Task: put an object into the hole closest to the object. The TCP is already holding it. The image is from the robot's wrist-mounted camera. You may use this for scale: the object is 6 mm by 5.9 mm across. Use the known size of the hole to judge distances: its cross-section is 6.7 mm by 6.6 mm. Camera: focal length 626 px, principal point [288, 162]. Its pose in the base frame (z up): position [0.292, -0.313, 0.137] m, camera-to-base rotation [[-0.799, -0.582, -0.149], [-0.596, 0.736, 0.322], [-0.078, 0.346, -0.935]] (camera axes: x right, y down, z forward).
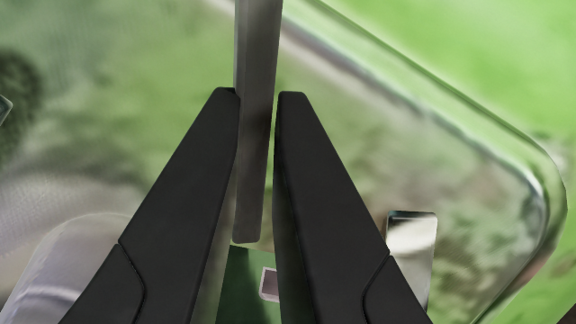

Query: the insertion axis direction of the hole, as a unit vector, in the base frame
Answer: [-0.36, 0.79, -0.50]

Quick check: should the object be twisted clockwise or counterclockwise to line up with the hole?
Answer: clockwise

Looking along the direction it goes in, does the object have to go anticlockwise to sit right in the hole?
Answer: No

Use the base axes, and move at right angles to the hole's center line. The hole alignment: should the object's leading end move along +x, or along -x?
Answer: -x

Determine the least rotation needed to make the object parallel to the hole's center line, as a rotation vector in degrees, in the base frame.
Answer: [1, -1, -3]

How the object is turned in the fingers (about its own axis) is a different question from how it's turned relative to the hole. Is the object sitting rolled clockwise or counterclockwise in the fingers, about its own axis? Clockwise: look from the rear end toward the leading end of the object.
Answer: Counterclockwise

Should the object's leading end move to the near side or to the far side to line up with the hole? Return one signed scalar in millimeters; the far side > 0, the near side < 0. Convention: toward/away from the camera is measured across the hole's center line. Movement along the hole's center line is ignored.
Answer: -5.8

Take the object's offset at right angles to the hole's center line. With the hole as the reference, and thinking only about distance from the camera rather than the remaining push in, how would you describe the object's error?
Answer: Further from the camera than the target

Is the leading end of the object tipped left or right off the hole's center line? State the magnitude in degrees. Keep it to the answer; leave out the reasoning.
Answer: Right, 3 degrees

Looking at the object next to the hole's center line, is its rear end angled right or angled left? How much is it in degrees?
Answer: Left, 3 degrees

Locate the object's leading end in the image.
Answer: [245, 233]

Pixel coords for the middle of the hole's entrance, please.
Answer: [278, 285]

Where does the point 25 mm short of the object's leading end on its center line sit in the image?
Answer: [249, 159]

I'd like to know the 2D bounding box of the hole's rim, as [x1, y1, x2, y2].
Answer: [260, 269, 295, 302]

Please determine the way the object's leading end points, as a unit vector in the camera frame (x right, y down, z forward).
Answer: [-0.09, 0.62, 0.78]

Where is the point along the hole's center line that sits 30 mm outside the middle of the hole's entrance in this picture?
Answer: [300, 208]

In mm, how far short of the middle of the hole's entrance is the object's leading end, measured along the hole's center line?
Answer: 8.4 mm

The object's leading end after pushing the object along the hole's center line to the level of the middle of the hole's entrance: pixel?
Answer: [241, 253]

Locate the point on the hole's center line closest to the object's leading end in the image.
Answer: [283, 266]

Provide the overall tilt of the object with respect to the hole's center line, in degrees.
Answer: 3 degrees
